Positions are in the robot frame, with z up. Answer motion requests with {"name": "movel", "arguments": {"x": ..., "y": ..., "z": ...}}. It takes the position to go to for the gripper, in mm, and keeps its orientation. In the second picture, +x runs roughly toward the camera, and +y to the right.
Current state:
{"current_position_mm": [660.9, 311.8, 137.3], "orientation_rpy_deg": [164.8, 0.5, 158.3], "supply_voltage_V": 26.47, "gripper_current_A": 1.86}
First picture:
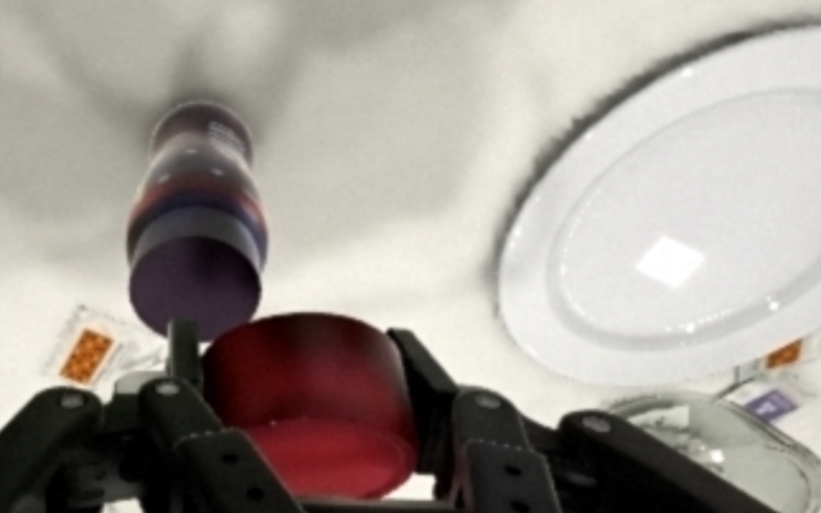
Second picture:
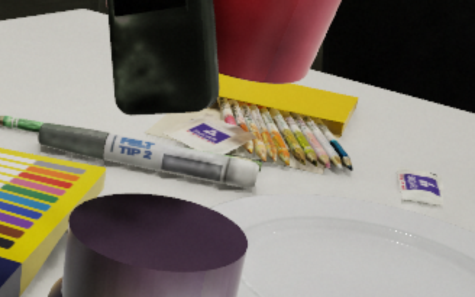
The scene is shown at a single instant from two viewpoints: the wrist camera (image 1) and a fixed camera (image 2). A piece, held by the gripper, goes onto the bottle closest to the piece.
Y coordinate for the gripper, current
311.8

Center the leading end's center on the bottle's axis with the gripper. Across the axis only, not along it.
{"name": "movel", "arguments": {"x": 687.3, "y": 306.9, "z": 137.3}}
